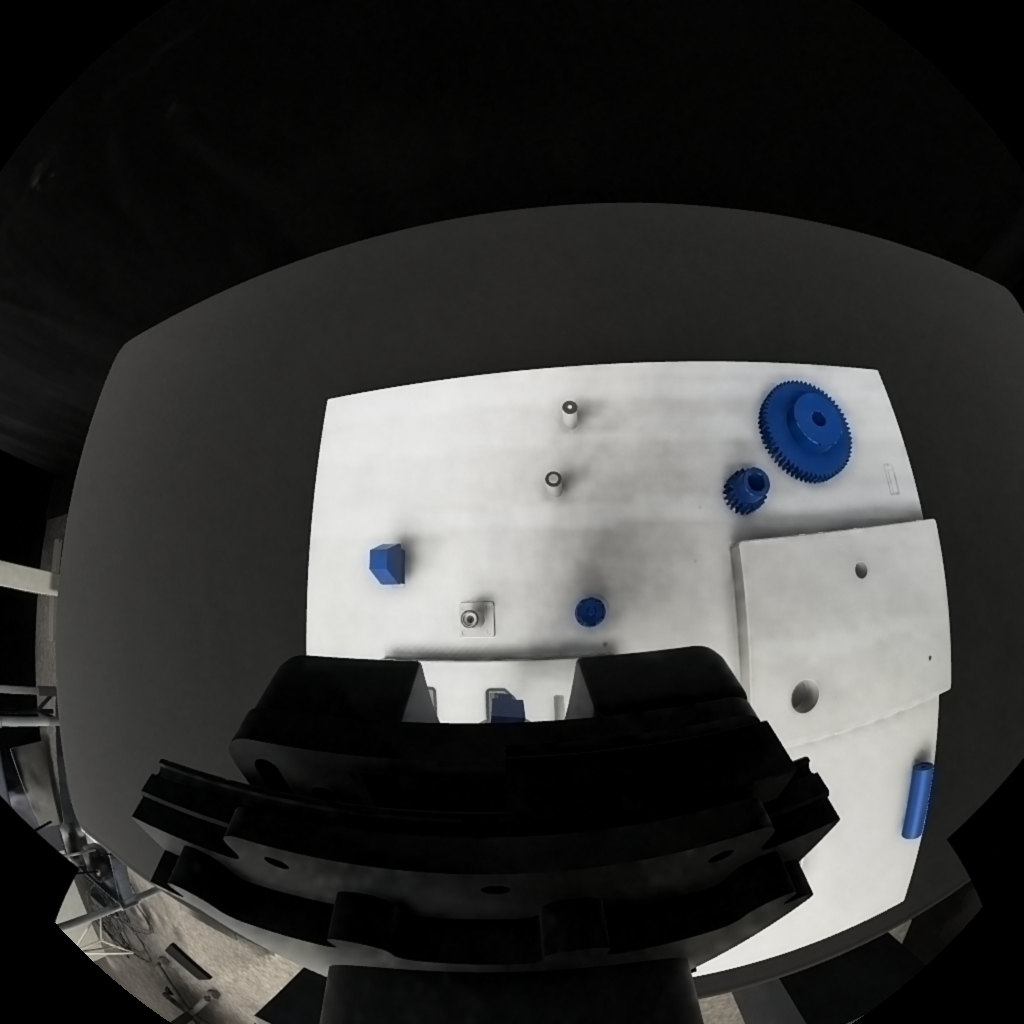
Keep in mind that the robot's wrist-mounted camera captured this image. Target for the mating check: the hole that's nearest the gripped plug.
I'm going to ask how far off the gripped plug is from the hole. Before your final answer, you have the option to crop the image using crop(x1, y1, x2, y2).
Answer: crop(460, 640, 570, 750)
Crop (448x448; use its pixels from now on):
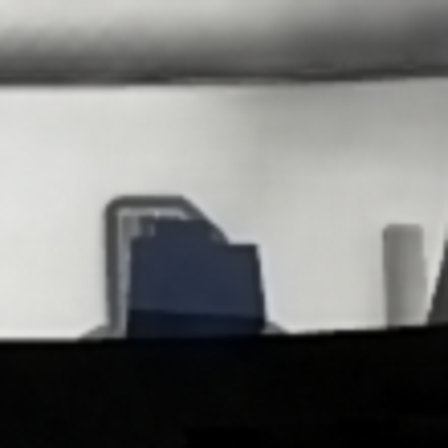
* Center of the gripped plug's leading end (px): (185, 290)
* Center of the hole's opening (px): (164, 292)
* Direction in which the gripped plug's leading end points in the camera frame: [-0.03, 0.01, 1.00]
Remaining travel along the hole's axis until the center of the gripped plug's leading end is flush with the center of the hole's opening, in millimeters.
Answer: Unclear from nearly end-on: probably 11 to 33 mm. A side view would settle it.
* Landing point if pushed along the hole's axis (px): (214, 252)
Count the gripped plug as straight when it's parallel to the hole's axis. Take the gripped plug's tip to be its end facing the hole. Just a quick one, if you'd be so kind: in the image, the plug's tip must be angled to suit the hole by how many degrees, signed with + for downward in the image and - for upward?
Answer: +14.7°
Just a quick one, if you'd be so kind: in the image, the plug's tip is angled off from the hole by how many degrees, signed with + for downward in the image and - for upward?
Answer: -14.7°
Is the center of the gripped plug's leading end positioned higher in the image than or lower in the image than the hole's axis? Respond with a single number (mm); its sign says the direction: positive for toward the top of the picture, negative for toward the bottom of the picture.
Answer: 5
